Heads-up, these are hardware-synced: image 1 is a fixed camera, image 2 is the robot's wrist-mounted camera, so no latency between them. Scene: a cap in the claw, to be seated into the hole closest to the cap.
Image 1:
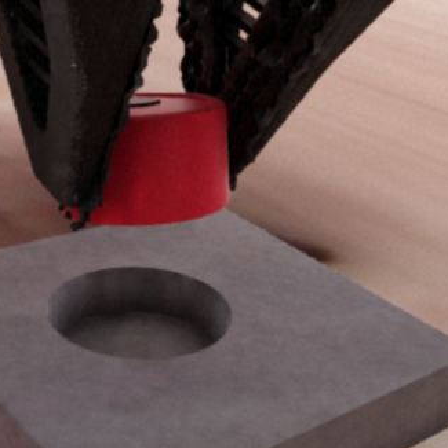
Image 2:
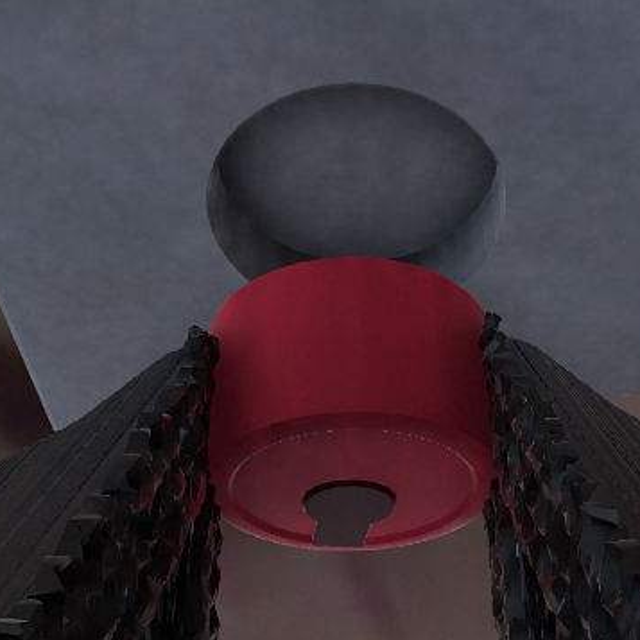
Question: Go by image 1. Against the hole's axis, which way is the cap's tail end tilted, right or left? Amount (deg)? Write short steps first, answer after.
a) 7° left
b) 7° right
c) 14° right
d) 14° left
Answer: Leading end at (146, 204)
10 mm back along its center line: (142, 152)
If it were straight, that would be at (149, 154)
The difference has a component of 6.3 px left
At about 5.38 px/mm, that's 6.3 / 5.38 = 1.2 mm
Its tail end leans asin(1.2 / 10) = 7° that way, so its leading end points right
Answer: a
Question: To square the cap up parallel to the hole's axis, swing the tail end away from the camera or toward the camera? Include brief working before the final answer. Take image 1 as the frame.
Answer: If it were straight, the cap would be seen about 67° from end-on
It's seen about 76° from end-on
Its tail end leans 76 - 67 = 9° away from the camera, so its leading end points toward the camera
Answer: Toward
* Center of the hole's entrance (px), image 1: (140, 309)
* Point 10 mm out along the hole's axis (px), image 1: (142, 265)
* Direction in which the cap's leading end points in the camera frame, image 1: [0.03, 0.92, 0.39]
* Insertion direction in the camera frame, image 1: [-0.10, 0.85, 0.51]
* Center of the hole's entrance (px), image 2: (356, 210)
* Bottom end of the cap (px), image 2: (350, 341)
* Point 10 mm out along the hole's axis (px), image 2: (355, 262)
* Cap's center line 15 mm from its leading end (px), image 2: (352, 458)
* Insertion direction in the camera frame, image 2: [0.00, -0.70, 0.72]
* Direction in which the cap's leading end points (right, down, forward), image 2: [-0.03, -0.82, 0.58]
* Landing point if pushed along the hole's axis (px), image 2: (352, 212)
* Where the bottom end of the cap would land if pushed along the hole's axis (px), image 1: (141, 307)
